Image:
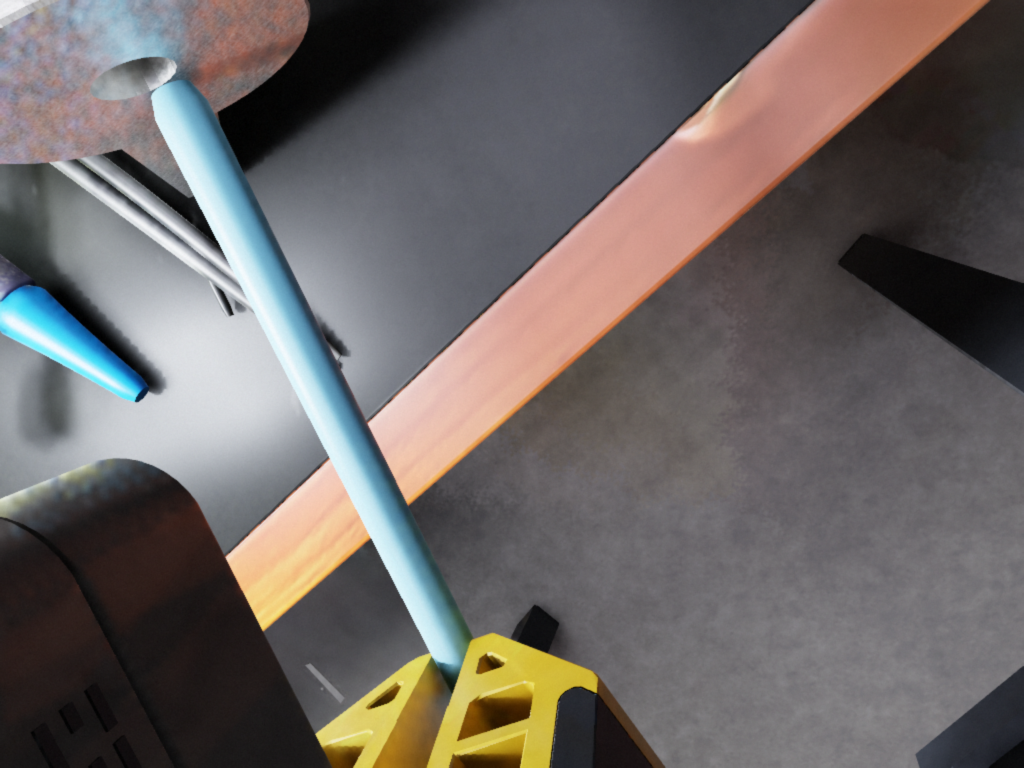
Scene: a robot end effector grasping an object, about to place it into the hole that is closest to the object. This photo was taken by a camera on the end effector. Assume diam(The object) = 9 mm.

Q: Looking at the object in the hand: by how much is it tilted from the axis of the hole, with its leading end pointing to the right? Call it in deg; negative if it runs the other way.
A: -1
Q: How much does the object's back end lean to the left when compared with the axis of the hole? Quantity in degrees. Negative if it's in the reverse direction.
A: -1
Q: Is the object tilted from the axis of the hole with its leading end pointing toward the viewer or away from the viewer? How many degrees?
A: 0°
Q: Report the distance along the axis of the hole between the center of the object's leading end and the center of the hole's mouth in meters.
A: 0.0009 m
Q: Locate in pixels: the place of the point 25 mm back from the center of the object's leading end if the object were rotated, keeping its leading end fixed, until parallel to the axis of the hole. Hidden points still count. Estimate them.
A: [240, 230]
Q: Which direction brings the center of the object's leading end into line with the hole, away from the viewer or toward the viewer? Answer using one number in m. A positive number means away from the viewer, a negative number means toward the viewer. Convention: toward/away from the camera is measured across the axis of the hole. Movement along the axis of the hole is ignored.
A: -0.0070
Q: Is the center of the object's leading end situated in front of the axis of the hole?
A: No
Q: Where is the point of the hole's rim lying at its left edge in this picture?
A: [91, 94]
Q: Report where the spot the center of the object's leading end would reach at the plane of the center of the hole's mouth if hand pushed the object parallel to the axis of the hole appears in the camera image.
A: [169, 85]
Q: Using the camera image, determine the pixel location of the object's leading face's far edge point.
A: [175, 98]
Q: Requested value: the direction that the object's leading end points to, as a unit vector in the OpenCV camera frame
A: [-0.43, -0.90, -0.10]
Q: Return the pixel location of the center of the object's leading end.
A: [171, 90]
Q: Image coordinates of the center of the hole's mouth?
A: [134, 79]
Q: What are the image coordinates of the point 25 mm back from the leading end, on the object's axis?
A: [242, 229]
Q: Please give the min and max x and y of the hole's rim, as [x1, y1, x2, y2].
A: [90, 56, 176, 100]
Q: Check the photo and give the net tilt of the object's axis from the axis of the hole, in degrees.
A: 1
